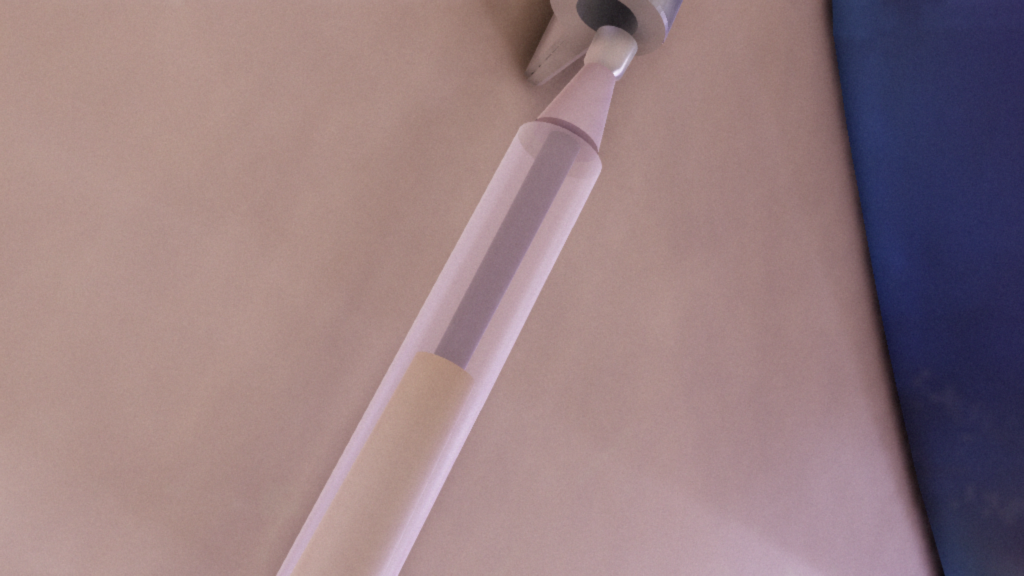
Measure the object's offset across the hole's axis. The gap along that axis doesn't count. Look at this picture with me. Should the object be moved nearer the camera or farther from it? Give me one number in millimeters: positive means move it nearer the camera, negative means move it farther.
+2.1 mm
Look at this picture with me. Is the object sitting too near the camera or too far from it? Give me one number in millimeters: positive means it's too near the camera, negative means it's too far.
-2.1 mm
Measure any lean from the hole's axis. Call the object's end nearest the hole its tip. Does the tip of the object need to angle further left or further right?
Further left
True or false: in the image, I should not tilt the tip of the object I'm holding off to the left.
False
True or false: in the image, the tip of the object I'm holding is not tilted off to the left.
True
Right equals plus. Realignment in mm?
-2.2 mm
